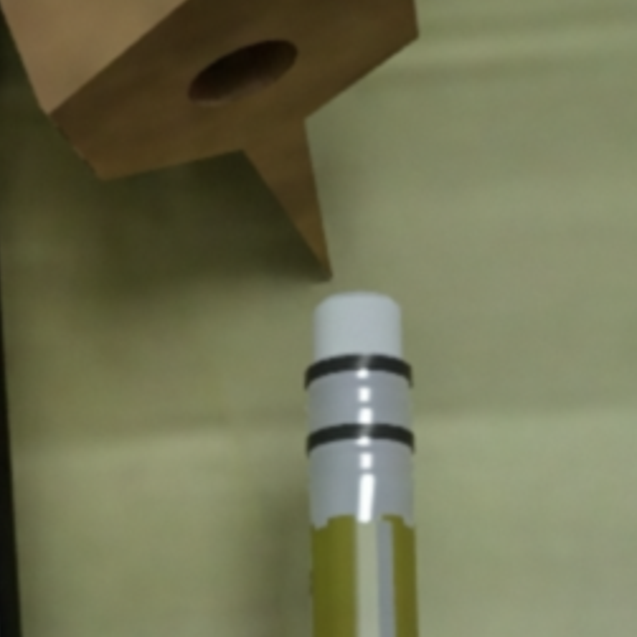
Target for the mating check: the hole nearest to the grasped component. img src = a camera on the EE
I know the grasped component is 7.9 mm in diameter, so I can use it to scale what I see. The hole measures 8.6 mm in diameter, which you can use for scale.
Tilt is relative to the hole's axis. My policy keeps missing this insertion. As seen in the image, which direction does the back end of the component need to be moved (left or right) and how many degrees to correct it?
Right, 19 degrees

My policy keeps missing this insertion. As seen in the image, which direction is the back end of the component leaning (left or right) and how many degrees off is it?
Left, 19 degrees

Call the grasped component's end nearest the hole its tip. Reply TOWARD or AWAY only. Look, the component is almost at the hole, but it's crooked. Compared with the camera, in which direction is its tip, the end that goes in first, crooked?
AWAY

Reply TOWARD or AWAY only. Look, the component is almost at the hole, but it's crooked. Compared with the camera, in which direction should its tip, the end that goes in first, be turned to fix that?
TOWARD

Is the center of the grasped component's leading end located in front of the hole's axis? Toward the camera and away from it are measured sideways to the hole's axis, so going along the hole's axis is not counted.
No

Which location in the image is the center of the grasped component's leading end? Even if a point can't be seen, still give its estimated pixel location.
(356, 304)

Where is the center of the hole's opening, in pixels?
(242, 74)

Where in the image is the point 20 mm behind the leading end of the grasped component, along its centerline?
(363, 566)

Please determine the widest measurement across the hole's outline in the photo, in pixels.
119 px

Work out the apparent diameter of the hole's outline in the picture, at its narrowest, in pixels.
47 px

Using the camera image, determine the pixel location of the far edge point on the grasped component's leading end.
(360, 320)

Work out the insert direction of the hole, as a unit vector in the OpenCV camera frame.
[-0.36, -0.93, 0.09]

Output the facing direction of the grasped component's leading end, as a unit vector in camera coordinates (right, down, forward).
[-0.01, -0.98, 0.18]

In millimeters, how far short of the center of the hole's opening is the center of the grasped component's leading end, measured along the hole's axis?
18 mm

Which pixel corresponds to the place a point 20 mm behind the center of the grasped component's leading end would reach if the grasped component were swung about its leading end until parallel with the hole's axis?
(457, 551)

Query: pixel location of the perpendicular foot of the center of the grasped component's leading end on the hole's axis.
(332, 296)

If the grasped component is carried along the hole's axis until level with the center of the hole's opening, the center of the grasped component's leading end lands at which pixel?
(269, 91)

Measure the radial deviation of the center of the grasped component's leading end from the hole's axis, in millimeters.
5 mm
